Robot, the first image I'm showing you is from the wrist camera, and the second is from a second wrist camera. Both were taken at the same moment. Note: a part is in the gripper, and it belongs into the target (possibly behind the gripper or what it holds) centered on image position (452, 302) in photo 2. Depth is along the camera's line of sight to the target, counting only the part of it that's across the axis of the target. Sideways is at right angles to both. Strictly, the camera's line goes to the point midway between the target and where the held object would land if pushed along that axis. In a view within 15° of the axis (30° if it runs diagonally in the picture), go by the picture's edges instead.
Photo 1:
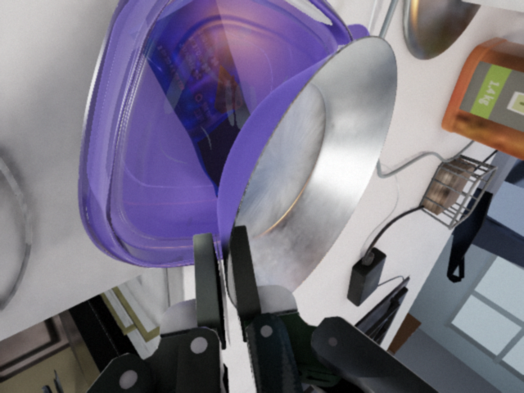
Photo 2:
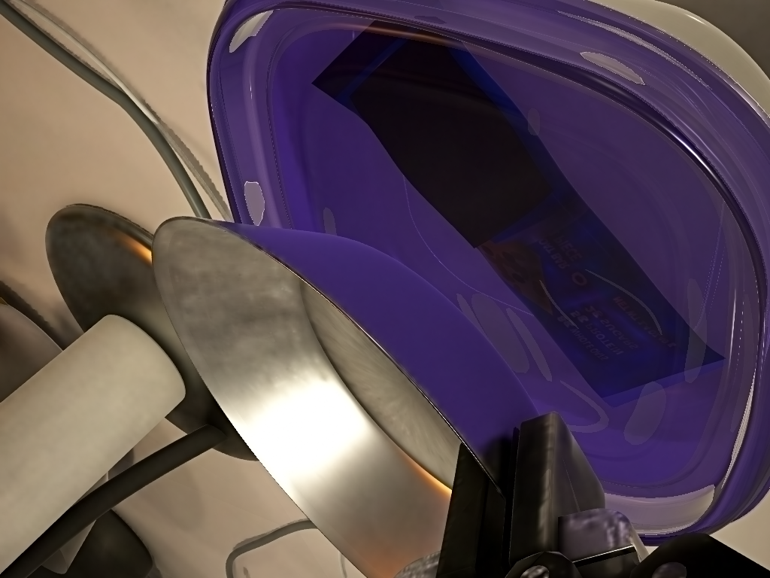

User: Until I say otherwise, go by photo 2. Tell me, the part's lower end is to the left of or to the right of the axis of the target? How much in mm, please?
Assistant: 7 mm right

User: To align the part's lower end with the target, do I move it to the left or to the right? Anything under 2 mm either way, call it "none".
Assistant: left

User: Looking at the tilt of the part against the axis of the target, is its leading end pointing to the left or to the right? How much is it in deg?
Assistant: 6.3 degrees right

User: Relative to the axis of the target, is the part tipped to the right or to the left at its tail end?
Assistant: left

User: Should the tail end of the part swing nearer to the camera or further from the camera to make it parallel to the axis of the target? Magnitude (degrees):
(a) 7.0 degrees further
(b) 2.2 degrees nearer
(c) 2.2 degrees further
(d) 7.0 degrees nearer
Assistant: d

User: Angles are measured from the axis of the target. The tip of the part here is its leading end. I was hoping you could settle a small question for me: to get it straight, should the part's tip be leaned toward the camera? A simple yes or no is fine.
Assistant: No
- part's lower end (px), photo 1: (277, 165)
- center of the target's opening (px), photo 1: (253, 147)
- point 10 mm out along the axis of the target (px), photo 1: (265, 155)
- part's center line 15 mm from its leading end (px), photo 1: (302, 177)
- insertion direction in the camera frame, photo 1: [-0.66, -0.49, 0.57]
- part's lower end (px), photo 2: (419, 382)
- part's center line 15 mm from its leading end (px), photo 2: (377, 421)
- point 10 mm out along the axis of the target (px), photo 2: (431, 326)
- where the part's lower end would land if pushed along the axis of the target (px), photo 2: (476, 316)
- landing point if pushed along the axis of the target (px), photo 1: (245, 144)

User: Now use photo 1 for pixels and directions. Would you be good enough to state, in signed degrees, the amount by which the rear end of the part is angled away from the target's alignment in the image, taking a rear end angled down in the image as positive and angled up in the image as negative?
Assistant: -5.5°

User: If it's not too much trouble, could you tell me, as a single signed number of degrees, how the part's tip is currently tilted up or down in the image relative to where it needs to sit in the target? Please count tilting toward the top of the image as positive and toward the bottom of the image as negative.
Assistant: -5.5°
